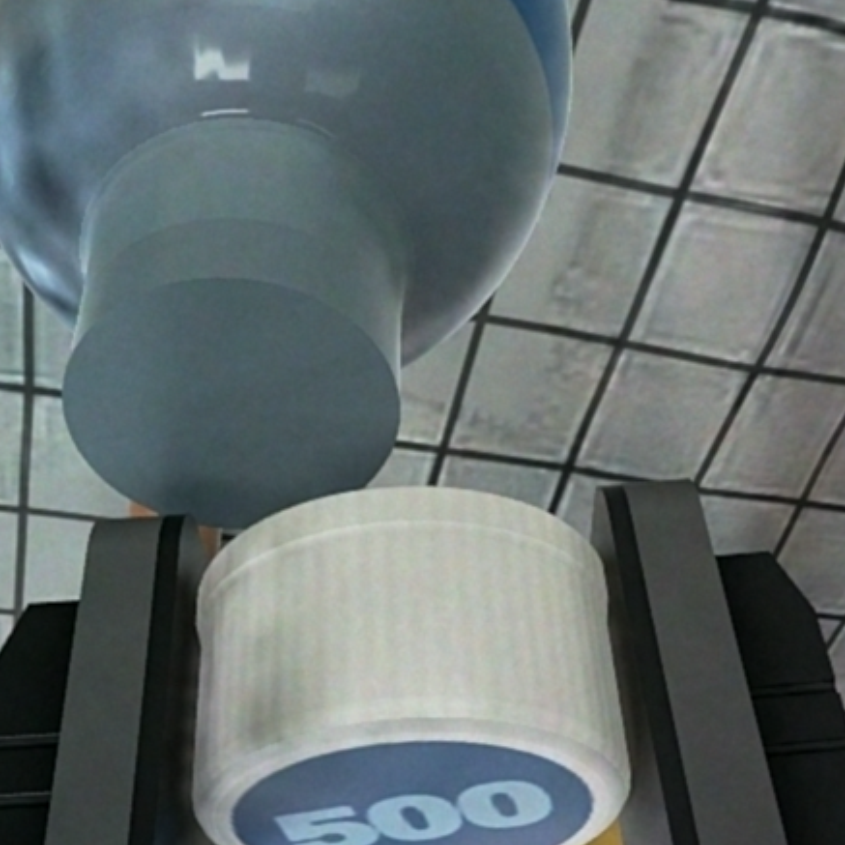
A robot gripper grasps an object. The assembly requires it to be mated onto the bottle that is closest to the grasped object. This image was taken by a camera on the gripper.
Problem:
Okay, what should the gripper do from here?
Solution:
Tilt the object's rear end 10° toward the camera, pivoting on its leading end. Move the object 13.3 mm left and 12.2 mm toward the camera. Then push it straight on.

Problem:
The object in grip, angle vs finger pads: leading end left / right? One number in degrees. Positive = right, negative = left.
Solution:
0

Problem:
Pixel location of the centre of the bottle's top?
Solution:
[232, 414]

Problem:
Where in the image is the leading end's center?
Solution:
[403, 601]

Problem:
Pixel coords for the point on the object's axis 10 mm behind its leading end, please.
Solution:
[409, 722]

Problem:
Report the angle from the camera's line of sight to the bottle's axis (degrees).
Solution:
42°

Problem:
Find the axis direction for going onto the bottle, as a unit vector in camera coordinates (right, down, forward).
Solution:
[-0.03, -0.65, 0.76]

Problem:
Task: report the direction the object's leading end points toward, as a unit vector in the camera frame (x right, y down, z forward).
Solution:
[-0.05, -0.77, 0.64]

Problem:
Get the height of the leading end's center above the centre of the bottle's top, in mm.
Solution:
7.5 mm

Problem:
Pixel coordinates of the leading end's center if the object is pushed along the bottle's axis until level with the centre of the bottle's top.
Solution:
[400, 530]

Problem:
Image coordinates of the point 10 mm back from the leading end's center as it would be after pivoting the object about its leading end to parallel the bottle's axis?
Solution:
[407, 710]
